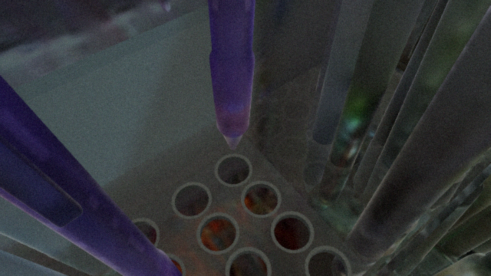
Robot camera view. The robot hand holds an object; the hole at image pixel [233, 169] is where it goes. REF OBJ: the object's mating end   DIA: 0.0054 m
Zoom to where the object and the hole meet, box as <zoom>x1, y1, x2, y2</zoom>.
<zoom>190, 80, 340, 230</zoom>
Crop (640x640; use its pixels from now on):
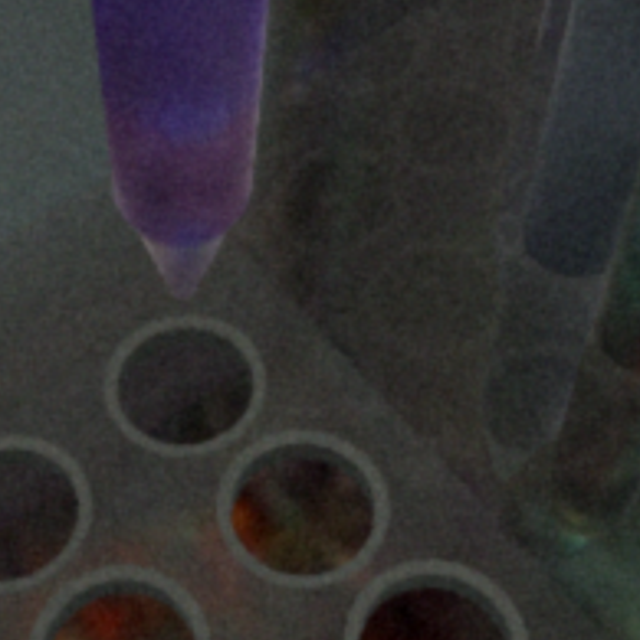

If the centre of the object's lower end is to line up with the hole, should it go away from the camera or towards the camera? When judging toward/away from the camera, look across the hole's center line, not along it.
towards

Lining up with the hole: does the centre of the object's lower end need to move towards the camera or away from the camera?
towards

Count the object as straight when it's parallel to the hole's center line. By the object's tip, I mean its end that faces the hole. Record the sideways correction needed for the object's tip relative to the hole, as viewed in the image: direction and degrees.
Right, 3°

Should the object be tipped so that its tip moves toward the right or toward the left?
Its tip should move toward the right.

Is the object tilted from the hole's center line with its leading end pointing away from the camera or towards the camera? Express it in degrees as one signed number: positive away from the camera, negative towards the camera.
+3
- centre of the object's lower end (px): (183, 295)
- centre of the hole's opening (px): (185, 382)
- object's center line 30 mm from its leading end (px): (180, 63)
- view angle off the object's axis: 31°
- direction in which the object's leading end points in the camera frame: [-0.03, 0.54, 0.84]
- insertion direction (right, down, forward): [0.03, 0.59, 0.81]
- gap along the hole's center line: 4.4 mm
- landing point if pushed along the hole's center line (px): (186, 323)
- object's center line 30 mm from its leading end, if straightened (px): (157, 45)
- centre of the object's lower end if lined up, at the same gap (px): (182, 355)
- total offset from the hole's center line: 6.0 mm
